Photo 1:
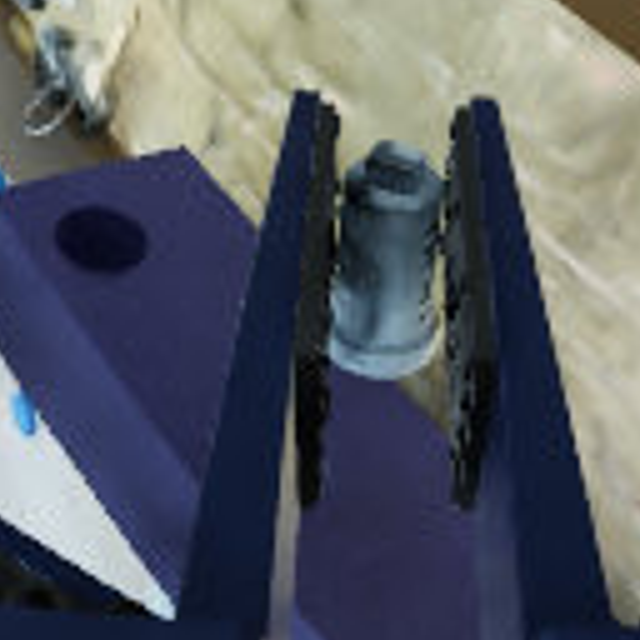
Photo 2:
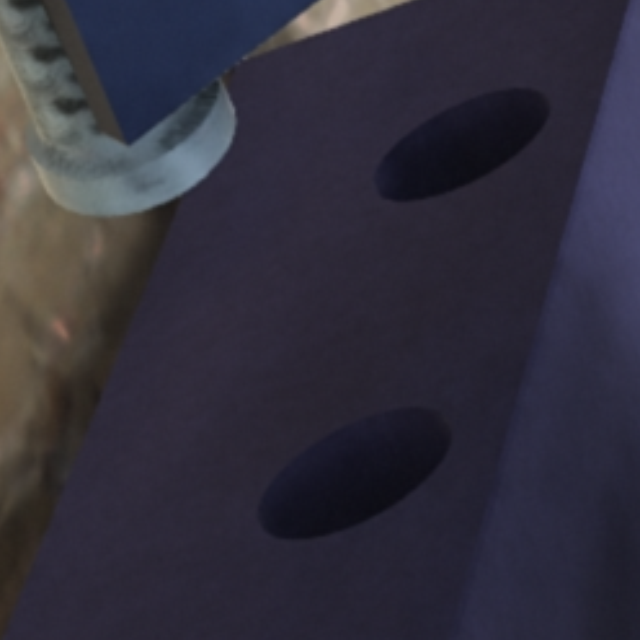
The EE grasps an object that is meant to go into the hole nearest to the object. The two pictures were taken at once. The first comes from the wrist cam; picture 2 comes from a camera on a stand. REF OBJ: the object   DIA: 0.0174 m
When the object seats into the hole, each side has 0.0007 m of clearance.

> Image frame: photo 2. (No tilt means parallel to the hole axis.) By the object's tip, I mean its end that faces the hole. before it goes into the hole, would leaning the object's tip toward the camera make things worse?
no
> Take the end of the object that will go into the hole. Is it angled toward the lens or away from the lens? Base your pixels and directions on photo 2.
Away from the lens
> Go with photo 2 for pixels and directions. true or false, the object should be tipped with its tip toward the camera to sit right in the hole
true
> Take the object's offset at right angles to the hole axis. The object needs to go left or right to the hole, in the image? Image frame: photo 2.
Right
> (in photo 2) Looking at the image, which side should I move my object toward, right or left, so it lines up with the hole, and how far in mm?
Right, 2.9 mm
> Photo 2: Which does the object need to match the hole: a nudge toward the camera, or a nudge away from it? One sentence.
It needs a nudge toward the camera.
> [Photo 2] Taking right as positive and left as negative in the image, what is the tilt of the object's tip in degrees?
-4°
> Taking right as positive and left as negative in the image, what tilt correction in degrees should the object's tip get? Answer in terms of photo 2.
4°
